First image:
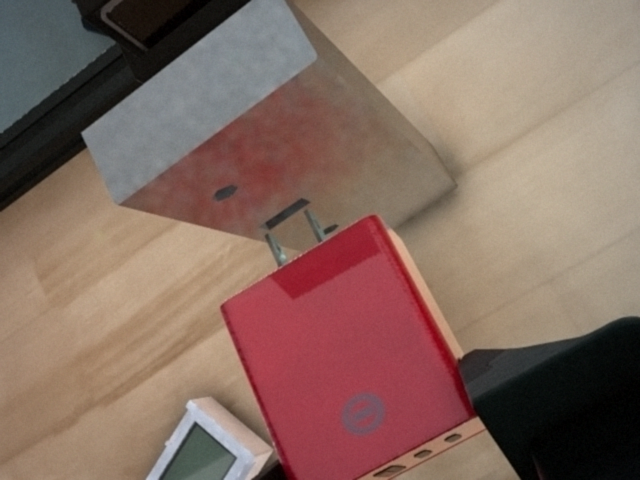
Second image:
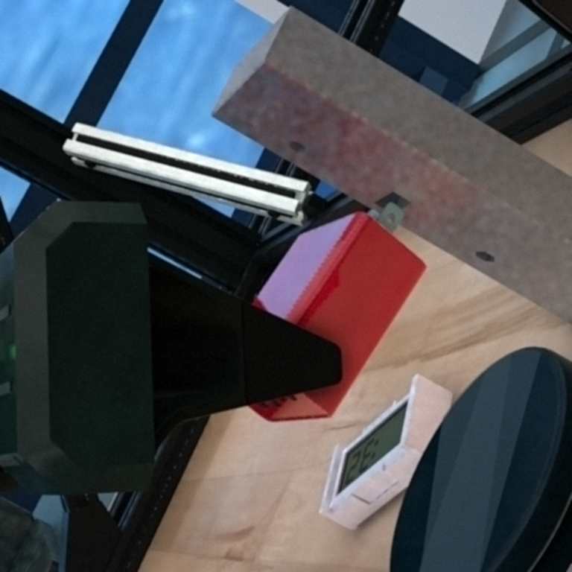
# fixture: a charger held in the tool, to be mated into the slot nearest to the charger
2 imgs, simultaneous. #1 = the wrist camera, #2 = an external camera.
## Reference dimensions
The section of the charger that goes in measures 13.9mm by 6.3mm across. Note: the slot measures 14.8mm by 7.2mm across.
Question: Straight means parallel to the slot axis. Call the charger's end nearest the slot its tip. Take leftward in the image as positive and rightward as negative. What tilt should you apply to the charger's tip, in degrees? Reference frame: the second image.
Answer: 9°

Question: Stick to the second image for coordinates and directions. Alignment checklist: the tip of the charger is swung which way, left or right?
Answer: right

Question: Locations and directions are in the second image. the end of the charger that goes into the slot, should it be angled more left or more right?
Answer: left

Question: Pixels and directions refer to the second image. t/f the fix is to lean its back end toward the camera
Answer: false

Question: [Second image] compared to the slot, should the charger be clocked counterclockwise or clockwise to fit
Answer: counterclockwise

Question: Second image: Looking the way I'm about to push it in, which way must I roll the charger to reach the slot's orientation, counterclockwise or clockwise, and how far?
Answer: Counterclockwise, 4°.

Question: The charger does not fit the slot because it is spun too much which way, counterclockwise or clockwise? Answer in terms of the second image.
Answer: clockwise
